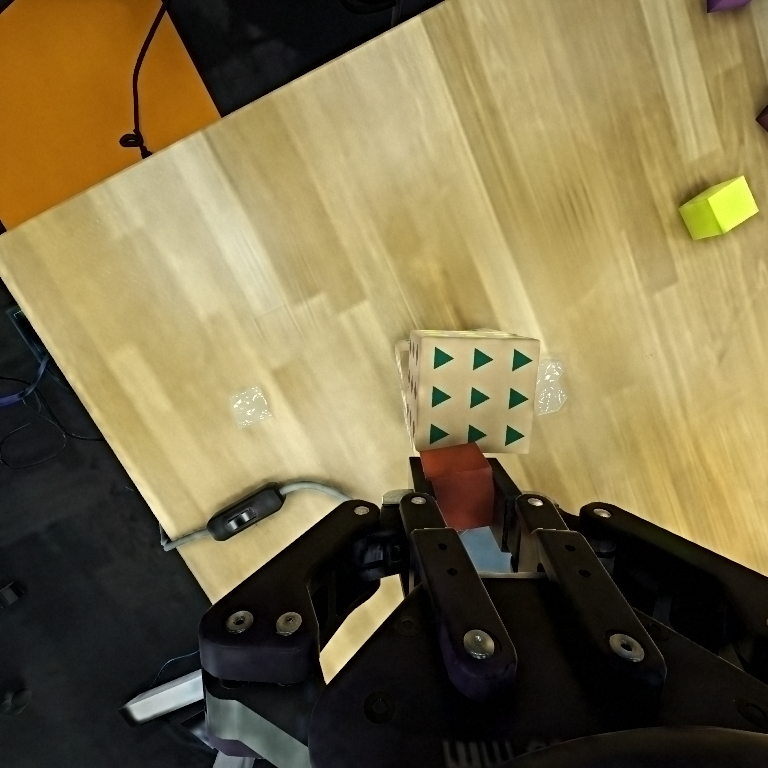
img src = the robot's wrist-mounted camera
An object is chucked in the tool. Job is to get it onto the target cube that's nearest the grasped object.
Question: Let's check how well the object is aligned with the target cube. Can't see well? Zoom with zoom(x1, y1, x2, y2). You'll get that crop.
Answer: zoom(260, 270, 720, 730)
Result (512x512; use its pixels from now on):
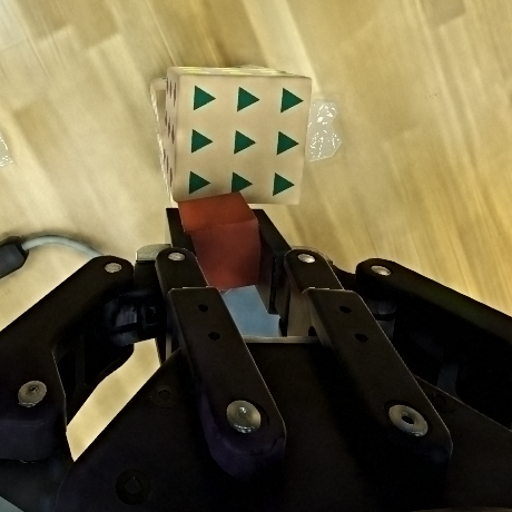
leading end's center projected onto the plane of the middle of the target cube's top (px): (209,217)
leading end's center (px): (212,224)
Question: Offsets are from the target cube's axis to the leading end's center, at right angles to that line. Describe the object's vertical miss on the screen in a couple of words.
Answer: Too far down
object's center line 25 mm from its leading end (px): (225,257)
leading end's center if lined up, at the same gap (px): (246,146)
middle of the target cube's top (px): (242,142)
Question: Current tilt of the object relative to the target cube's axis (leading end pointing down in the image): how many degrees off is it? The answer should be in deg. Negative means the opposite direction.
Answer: -2
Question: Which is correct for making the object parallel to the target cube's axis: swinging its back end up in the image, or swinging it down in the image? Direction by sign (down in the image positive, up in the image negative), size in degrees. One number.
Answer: -2
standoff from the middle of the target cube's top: 6.8 mm
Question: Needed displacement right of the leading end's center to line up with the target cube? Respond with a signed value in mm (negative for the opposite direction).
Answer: 12.0
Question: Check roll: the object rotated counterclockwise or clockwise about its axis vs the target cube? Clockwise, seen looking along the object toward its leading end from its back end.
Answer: counterclockwise
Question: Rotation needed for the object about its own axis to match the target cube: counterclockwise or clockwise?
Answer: clockwise
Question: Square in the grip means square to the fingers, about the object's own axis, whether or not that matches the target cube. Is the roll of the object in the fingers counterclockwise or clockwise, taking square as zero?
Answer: counterclockwise
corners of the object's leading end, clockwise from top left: (177,201), (240,190), (247,247), (186,257)
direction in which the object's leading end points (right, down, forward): [0.00, -0.23, 0.97]
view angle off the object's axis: 28°
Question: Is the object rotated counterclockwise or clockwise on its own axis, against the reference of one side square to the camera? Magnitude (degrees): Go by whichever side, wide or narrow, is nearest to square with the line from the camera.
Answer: clockwise, 11°
